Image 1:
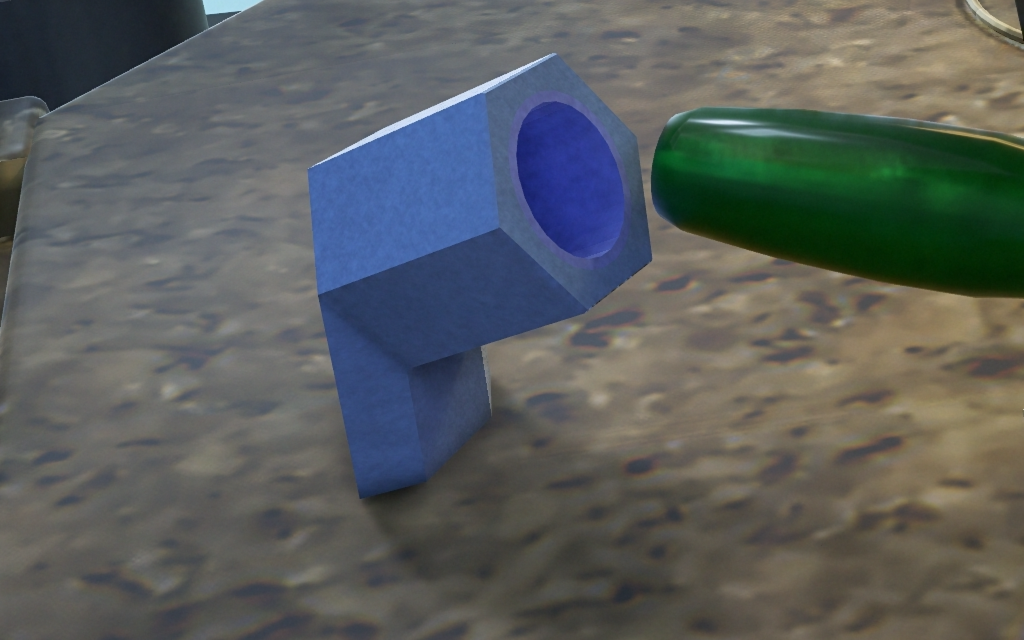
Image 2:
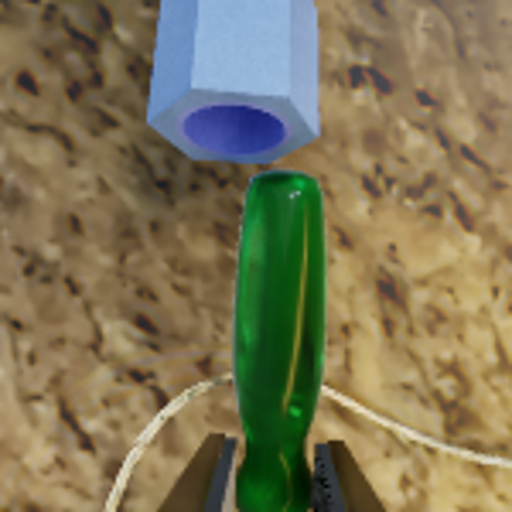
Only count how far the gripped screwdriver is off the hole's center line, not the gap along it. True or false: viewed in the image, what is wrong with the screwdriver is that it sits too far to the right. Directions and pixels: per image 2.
True
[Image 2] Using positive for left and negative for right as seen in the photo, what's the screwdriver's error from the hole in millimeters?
-12.3 mm
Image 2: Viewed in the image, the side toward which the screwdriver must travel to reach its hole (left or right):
Left
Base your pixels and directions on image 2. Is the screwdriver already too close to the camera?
No
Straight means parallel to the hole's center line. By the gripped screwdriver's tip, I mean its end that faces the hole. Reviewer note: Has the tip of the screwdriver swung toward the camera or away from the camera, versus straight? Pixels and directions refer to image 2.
The tip has swung 27° toward the camera.
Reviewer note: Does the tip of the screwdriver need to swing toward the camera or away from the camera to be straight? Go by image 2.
The tip needs to swing 27° away from the camera.
